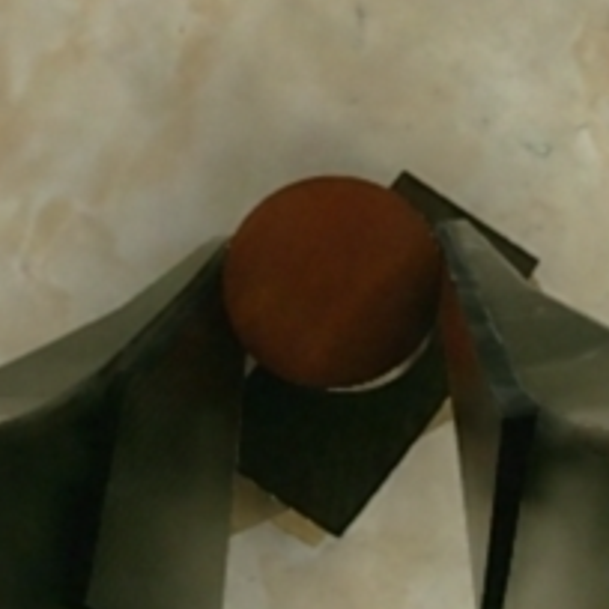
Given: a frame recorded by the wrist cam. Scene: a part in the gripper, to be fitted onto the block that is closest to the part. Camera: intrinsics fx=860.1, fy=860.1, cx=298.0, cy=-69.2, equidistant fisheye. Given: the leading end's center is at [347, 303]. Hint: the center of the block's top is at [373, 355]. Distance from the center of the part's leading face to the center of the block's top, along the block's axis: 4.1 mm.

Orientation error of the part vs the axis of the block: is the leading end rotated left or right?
right
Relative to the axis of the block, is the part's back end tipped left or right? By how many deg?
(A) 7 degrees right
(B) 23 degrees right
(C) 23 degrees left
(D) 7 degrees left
D
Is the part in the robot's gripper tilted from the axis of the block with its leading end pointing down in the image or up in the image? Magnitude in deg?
down, 6 degrees
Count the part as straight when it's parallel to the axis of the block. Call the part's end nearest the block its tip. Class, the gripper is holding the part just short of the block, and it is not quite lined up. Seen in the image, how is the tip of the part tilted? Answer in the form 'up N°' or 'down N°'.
down 6°
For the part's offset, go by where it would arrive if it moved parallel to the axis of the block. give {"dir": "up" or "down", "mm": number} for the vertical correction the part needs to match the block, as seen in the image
{"dir": "down", "mm": 9}
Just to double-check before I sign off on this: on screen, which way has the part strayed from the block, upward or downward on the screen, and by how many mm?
Upward, 9 mm
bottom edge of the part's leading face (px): [347, 391]
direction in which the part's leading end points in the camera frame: [0.13, 0.52, 0.85]
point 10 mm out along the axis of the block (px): [378, 358]
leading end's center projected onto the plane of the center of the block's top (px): [346, 303]
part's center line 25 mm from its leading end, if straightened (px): [356, 301]
